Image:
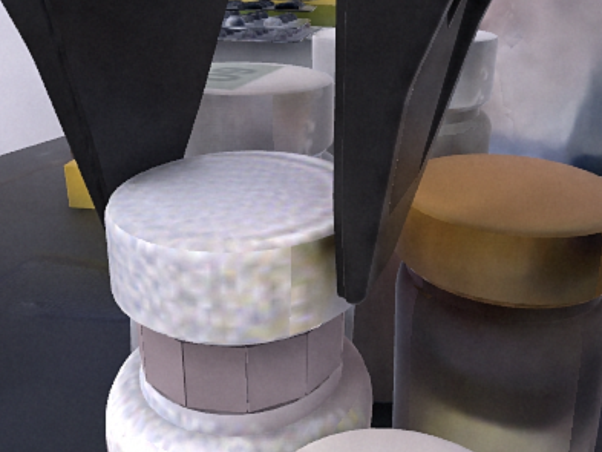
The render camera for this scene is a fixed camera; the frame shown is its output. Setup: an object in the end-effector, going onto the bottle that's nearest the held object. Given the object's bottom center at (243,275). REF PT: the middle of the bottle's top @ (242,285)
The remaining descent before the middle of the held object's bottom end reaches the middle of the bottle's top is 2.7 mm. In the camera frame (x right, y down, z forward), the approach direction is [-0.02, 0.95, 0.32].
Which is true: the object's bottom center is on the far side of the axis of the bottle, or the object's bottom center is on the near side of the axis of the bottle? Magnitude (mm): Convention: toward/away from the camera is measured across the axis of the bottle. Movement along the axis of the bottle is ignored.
2.0 mm to the near side

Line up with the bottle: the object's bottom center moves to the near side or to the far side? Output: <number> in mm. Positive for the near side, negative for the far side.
-2.0

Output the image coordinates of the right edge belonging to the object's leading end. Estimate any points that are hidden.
(366,268)

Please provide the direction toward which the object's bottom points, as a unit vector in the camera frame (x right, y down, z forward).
[-0.01, 0.94, 0.34]

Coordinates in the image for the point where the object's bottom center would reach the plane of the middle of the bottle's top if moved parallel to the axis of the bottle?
(243,291)

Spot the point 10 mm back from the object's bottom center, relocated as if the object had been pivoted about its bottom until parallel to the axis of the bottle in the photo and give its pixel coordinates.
(241,211)
